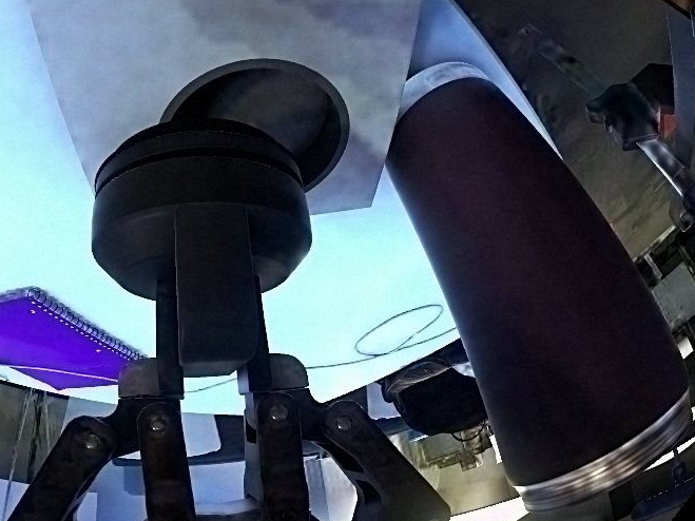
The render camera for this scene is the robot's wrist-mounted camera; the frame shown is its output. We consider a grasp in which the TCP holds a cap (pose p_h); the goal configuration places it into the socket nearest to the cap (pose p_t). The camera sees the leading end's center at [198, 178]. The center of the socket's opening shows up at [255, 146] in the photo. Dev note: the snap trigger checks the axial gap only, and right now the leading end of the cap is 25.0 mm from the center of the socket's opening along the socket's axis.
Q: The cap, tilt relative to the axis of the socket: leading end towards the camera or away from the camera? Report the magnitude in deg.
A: 11.1 degrees towards
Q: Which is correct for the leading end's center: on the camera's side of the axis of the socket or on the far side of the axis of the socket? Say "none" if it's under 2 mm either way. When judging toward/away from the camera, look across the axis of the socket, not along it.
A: camera's side
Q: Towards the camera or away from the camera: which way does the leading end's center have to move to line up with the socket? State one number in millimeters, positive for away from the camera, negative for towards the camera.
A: 10.0
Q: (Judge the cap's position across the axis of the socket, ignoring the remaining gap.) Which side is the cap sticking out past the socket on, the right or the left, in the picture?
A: left
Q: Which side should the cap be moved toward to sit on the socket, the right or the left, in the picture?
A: right
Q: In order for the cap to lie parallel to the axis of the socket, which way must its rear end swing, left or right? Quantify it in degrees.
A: 1.1 degrees right
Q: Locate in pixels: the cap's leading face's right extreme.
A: [287, 167]
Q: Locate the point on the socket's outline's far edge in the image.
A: [259, 203]
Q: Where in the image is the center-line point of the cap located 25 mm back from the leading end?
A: [201, 237]
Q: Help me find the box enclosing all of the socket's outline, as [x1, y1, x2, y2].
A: [165, 68, 340, 205]
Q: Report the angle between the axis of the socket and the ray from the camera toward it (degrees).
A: 41.9
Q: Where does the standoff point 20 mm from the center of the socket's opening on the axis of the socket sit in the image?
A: [262, 177]
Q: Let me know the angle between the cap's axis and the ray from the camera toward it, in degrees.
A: 56.5
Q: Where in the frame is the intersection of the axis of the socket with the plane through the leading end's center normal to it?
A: [264, 186]
